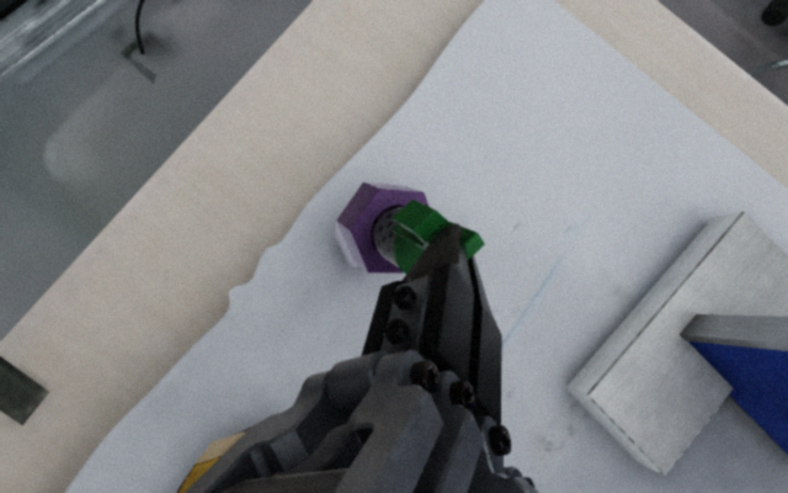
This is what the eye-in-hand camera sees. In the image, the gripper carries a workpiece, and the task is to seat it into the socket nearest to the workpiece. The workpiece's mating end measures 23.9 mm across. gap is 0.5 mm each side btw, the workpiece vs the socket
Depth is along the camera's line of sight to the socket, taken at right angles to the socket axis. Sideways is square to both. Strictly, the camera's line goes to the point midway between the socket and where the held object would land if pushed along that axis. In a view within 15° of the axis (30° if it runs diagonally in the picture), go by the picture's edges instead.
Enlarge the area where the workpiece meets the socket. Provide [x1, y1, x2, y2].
[290, 140, 520, 370]
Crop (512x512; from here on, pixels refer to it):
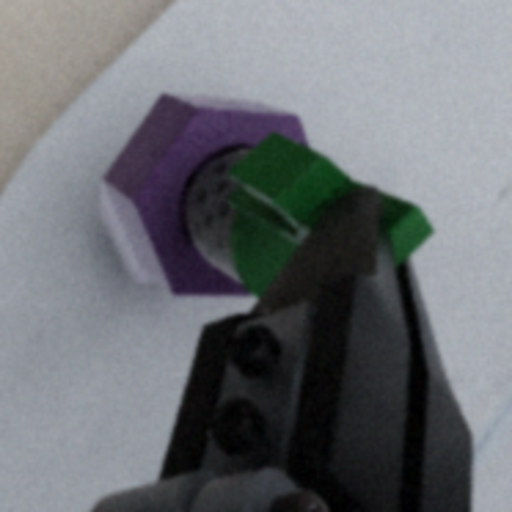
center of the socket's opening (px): x=237, y=206
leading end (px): x=234, y=203
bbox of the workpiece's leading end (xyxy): [184, 151, 282, 255]
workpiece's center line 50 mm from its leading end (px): x=370, y=277
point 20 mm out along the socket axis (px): x=283, y=233
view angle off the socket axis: 29°
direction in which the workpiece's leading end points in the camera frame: [-0.41, -0.25, 0.88]
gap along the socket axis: 2 mm
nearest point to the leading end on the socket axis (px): x=242, y=209
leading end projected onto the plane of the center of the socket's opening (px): x=229, y=201
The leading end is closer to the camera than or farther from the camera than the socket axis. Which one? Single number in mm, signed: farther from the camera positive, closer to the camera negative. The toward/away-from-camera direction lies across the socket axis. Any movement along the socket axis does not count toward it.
-2
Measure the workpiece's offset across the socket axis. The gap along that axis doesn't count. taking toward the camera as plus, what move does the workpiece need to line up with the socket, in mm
-2 mm
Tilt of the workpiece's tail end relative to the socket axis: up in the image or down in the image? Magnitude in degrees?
up, 1°
